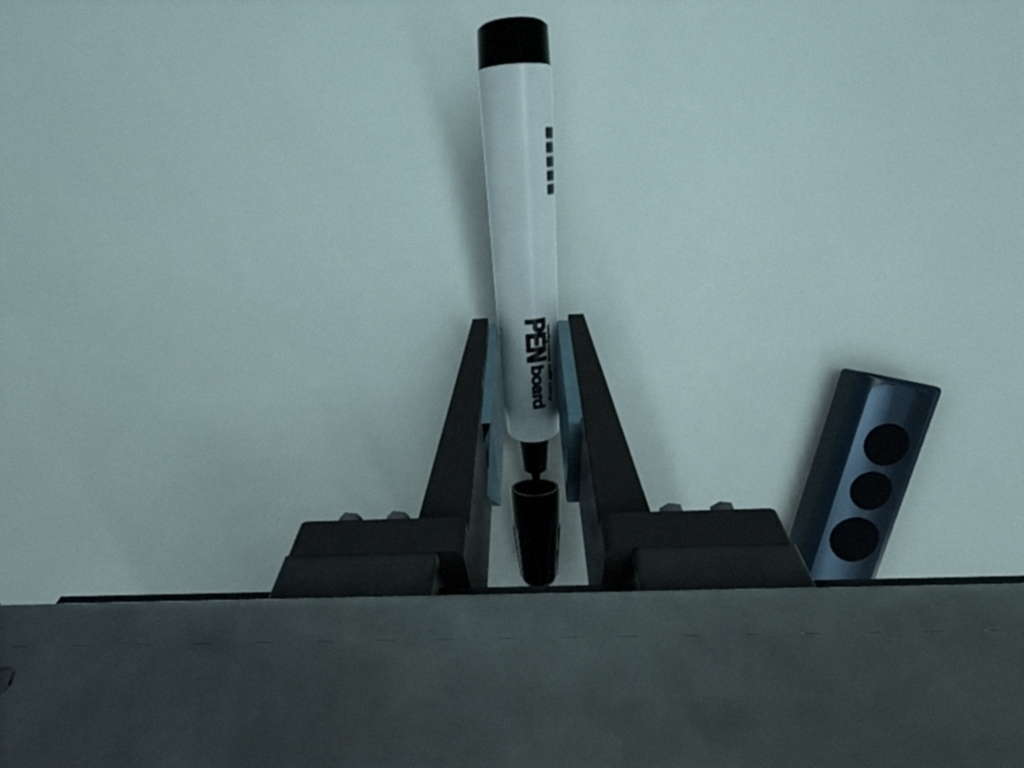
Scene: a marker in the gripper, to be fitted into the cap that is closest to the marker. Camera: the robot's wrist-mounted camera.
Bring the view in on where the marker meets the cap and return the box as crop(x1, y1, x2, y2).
crop(470, 380, 610, 520)
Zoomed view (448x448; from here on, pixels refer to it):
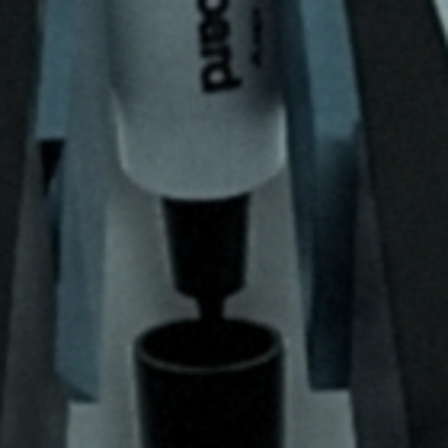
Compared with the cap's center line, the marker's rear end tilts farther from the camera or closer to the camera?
Closer
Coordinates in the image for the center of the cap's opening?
[207, 342]
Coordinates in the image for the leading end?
[211, 325]
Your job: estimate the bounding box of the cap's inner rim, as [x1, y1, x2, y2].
[141, 318, 274, 368]
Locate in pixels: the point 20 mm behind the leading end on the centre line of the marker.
[202, 155]
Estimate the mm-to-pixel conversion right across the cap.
9.9
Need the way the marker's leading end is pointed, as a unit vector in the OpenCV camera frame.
[0.06, 0.90, 0.43]
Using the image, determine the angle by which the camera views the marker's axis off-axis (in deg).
53
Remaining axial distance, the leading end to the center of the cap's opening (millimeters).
2 mm
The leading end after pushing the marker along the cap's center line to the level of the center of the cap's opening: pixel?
[212, 343]
